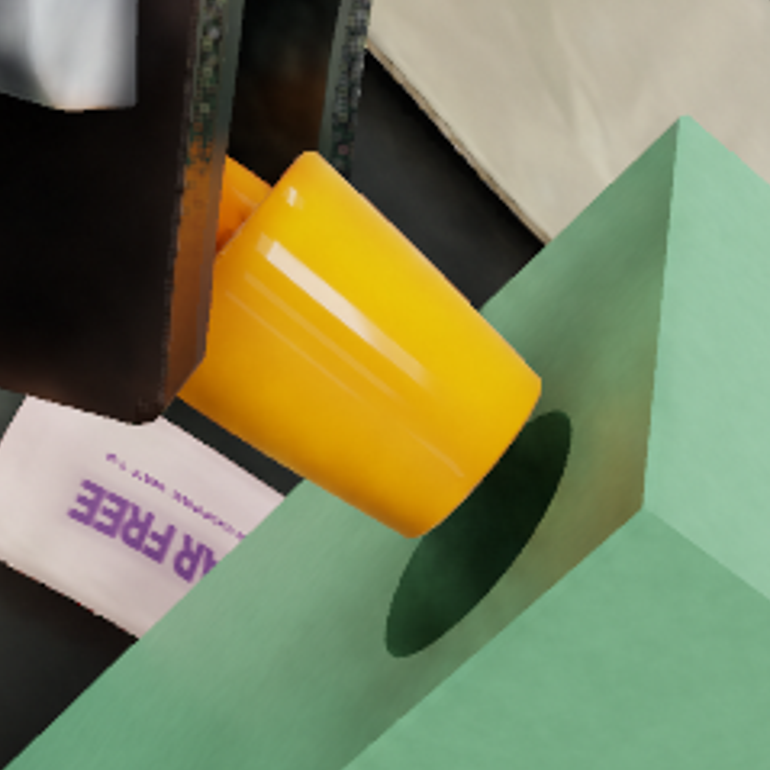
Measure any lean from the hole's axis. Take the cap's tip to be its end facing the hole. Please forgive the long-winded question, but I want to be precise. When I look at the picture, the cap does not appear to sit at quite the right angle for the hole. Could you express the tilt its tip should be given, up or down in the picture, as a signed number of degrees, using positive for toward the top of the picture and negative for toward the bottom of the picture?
+3.3°

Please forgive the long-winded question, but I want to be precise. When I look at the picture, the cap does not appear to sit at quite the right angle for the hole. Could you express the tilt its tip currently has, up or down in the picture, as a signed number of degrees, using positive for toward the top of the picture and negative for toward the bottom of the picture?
-3.3°

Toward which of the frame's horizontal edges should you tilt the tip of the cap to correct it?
Toward the top edge

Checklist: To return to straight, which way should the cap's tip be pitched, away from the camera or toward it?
The tip should be pitched 7.4° away from the camera.

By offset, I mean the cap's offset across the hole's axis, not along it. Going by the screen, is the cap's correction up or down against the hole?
The correction is down on the screen.
